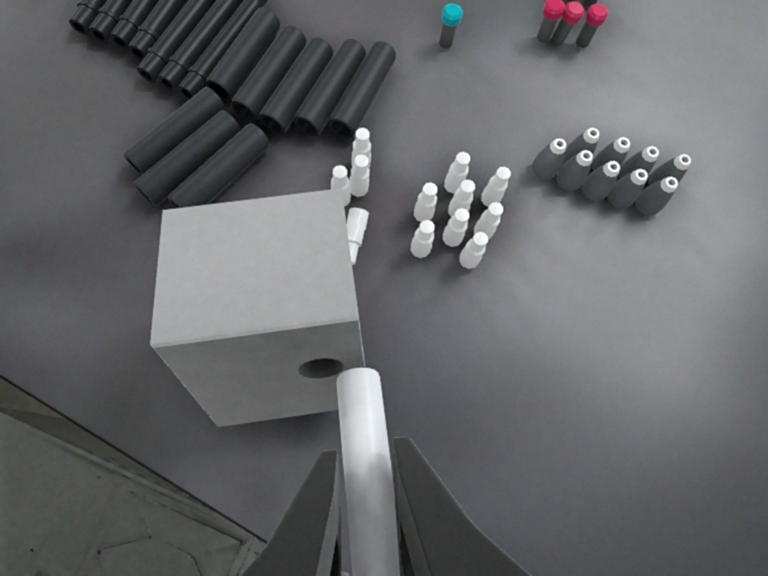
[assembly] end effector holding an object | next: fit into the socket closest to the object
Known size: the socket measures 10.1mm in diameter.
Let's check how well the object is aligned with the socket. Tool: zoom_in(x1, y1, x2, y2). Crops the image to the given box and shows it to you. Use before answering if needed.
zoom_in(270, 330, 480, 540)
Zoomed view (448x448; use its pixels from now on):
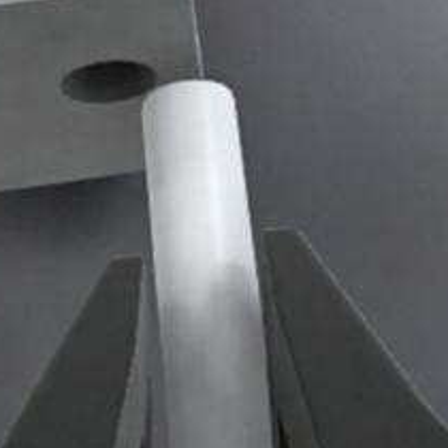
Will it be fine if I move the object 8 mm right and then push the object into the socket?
No. That move goes the wrong way. Move the object 8 mm left. Then push it straight in.
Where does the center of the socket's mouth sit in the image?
(109, 82)
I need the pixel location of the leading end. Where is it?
(187, 99)
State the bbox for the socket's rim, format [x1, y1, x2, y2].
[59, 60, 157, 103]
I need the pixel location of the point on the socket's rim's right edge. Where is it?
(158, 76)
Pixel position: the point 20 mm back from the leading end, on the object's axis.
(208, 295)
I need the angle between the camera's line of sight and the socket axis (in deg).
65
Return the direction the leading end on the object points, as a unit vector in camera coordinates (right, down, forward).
[-0.12, -0.83, 0.54]
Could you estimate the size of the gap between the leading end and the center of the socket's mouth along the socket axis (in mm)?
3
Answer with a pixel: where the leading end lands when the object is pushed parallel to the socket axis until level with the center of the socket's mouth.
(184, 74)
